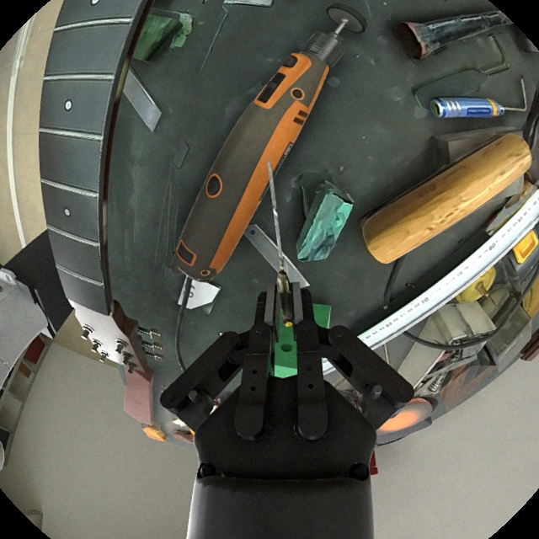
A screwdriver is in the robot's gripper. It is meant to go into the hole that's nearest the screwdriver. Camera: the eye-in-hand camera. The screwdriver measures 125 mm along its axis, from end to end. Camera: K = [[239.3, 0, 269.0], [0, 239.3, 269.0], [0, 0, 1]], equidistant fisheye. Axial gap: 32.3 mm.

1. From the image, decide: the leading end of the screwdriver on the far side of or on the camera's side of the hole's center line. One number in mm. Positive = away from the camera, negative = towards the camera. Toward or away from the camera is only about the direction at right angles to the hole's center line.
-0.1

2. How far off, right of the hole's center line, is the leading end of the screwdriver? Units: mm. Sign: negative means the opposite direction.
3.5

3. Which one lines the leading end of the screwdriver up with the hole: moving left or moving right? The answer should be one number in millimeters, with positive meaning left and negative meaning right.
3.5

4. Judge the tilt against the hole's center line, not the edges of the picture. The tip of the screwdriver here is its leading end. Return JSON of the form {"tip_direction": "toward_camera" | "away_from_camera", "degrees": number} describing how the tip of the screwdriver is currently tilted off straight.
{"tip_direction": "toward_camera", "degrees": 2}

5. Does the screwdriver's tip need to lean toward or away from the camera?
It needs to lean away from the camera.

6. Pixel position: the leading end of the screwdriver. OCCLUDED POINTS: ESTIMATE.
x=288, y=324

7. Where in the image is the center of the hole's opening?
x=286, y=347

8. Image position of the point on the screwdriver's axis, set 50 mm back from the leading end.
x=282, y=273

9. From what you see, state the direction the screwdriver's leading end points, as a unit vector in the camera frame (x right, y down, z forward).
[0.13, 0.83, 0.55]

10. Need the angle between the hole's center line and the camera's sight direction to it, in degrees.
35°

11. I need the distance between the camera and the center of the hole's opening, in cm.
21.9 cm

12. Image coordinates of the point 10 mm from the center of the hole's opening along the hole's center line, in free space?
x=285, y=341

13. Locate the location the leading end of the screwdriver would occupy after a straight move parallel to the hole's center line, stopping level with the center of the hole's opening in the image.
x=290, y=347

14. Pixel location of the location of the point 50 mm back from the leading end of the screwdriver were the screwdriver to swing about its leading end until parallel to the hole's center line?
x=283, y=274

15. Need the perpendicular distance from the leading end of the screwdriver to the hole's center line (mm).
3.5 mm
